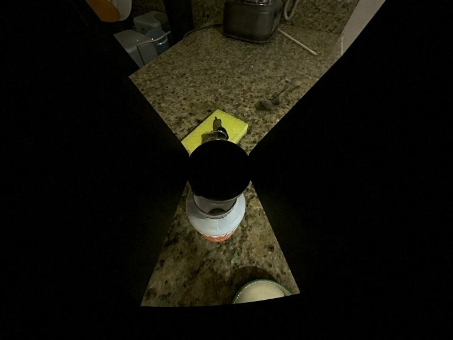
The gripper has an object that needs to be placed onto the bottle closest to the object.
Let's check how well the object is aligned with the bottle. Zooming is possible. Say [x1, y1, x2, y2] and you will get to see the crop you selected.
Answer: [160, 120, 270, 230]
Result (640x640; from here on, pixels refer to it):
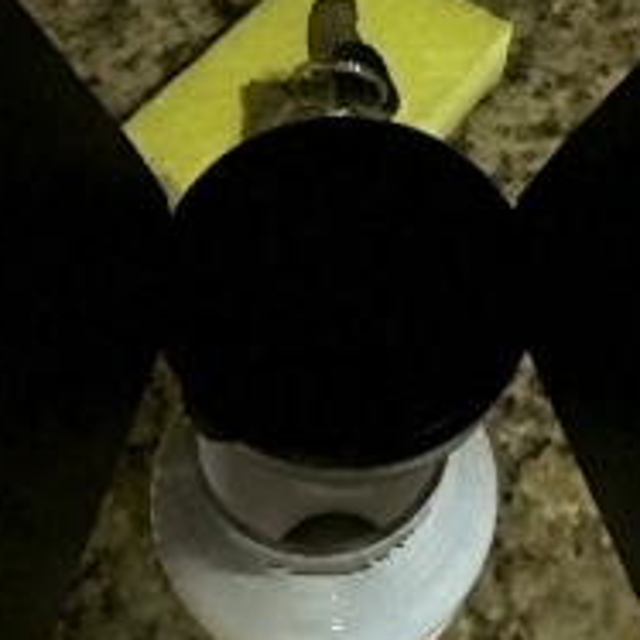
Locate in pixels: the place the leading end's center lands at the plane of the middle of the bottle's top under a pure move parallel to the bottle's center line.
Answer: (345, 344)
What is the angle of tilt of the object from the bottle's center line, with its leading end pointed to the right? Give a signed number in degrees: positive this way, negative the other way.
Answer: 0
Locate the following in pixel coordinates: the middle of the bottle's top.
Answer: (320, 421)
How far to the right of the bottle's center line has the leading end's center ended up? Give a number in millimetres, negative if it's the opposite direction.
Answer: 4
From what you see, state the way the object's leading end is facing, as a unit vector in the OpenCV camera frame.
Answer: [-0.05, 0.40, 0.92]
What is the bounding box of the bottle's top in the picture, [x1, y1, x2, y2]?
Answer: [187, 307, 451, 558]
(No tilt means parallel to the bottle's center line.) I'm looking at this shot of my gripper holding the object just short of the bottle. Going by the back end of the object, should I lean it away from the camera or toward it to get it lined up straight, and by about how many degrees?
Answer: Away from the camera, 6°
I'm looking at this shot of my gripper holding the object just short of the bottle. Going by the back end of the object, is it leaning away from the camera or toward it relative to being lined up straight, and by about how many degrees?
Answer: Toward the camera, 6°
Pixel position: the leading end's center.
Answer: (345, 319)
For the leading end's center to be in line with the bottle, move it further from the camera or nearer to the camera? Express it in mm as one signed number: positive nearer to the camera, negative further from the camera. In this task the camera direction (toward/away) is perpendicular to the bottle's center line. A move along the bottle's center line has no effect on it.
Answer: 10
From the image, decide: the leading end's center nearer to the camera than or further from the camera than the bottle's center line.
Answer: further
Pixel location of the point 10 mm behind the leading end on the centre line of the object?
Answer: (346, 285)
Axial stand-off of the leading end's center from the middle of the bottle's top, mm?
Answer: 7 mm
